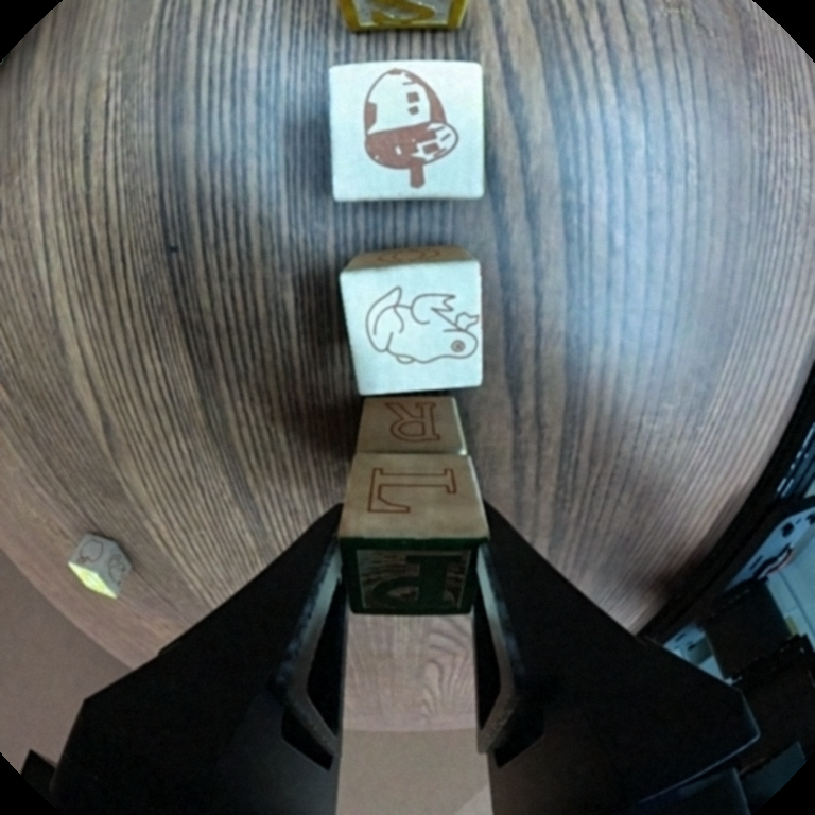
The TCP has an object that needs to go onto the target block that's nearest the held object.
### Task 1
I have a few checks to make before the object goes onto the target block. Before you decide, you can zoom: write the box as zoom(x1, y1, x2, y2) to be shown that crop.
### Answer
zoom(270, 390, 540, 660)
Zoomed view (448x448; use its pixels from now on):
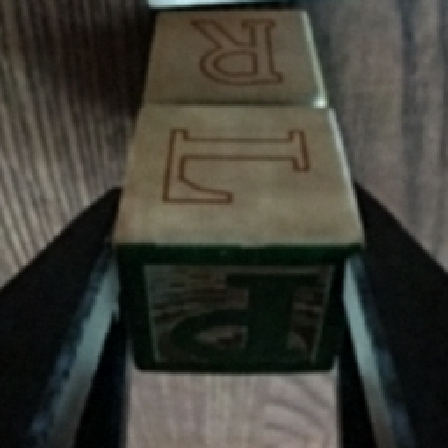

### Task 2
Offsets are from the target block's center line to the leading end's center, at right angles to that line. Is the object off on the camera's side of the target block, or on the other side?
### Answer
the camera's side

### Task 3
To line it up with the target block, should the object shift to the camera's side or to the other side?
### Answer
the other side

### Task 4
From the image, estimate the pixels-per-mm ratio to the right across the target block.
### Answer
5.8

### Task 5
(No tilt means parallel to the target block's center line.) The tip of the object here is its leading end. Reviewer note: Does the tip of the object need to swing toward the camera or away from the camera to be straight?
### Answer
The tip needs to swing 5.3° toward the camera.

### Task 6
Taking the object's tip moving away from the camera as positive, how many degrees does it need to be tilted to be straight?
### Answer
-5.3°

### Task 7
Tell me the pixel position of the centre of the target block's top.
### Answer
(234,170)

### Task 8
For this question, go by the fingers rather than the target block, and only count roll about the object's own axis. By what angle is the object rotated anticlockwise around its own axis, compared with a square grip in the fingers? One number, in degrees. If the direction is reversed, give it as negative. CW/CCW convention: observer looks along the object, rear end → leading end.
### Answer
-1.7

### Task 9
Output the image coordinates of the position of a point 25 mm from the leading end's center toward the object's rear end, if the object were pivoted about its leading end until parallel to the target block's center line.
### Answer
(236,303)

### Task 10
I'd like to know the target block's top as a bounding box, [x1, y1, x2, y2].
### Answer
[139, 101, 328, 224]

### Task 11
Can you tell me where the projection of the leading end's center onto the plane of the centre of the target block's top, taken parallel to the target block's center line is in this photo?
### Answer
(234,162)

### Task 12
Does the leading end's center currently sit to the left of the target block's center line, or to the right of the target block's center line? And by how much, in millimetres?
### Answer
right, 0.2 mm

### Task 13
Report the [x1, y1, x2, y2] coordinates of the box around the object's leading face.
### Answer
[140, 100, 333, 237]

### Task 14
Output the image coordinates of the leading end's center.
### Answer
(235,176)

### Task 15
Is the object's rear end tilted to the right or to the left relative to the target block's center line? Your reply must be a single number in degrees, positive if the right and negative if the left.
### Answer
0.0

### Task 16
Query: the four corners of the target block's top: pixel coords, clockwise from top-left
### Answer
(139,102), (328,101), (312,223), (155,224)

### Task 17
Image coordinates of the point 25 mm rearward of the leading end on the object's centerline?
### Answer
(236,293)
